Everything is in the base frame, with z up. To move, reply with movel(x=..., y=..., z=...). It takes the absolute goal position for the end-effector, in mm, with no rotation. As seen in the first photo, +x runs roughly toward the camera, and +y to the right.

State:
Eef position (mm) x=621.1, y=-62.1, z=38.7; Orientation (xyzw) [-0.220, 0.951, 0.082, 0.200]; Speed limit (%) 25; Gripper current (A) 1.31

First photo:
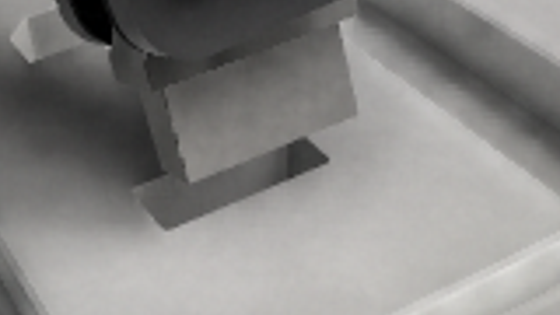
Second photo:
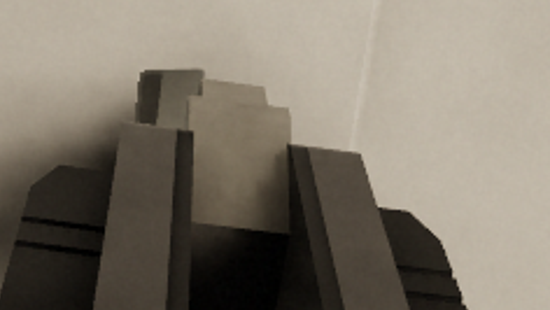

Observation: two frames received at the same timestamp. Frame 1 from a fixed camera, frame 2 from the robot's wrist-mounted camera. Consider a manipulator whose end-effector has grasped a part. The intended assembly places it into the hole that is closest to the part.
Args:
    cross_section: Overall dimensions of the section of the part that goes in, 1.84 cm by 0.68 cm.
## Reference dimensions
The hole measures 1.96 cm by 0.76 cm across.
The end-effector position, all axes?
x=621.1, y=-62.1, z=38.7

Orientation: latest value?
[-0.220, 0.951, 0.082, 0.200]
